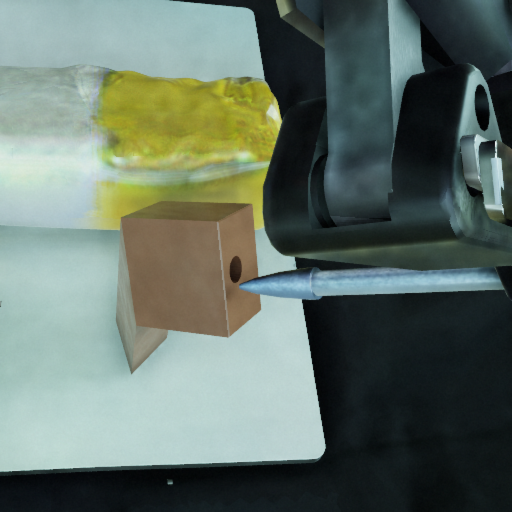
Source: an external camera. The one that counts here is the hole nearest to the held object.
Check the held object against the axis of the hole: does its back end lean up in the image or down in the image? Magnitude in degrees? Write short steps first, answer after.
Leading end at [240, 286]
50 mm back along its center line: [377, 280]
If it were straight, that would be at [386, 299]
The difference has a component of 18.7 px up in the image
At about 3.35 px/mm, that's 18.7 / 3.35 = 5.6 mm
Its back end leans asin(5.6 / 50) = 6° that way, so its leading end points down in the image
Final answer: 6° up

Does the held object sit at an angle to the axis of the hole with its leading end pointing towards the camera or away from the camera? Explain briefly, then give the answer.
If it were straight, the held object would be seen about 63° from end-on
It's seen about 54° from end-on
Its back end leans 63 - 54 = 9° towards the camera, so its leading end points away from the camera
Final answer: away
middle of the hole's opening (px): [235, 269]
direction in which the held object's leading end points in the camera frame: [-0.82, 0.06, 0.57]
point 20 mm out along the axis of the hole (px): [289, 273]
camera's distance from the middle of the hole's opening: 22.7 cm
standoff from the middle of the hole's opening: 2.8 mm
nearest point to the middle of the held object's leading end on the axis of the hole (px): [243, 270]
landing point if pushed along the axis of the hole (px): [233, 285]
